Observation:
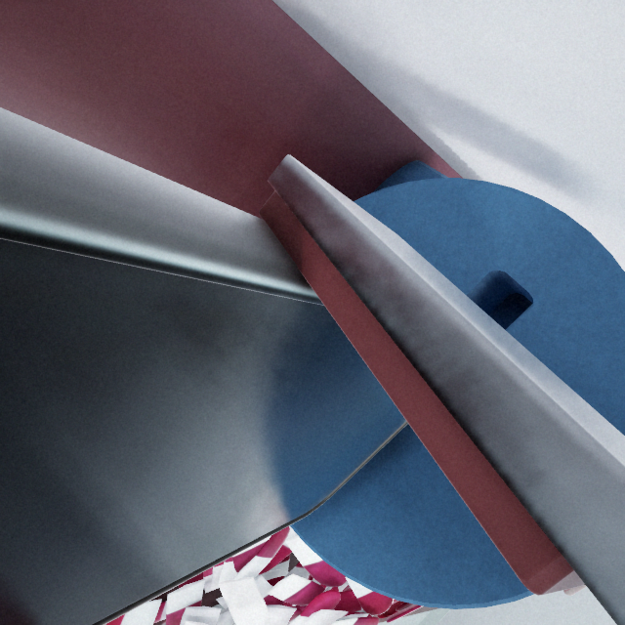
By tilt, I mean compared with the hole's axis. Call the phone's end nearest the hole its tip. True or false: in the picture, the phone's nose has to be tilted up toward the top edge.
False
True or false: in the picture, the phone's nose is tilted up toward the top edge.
True
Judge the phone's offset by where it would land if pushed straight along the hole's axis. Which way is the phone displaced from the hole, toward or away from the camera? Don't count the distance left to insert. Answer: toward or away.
away
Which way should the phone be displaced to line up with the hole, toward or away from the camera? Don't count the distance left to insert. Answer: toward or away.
toward
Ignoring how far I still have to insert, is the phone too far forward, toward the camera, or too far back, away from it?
It's too far back.
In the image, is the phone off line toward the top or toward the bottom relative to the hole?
Toward the bottom
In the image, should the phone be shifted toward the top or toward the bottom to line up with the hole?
Toward the top
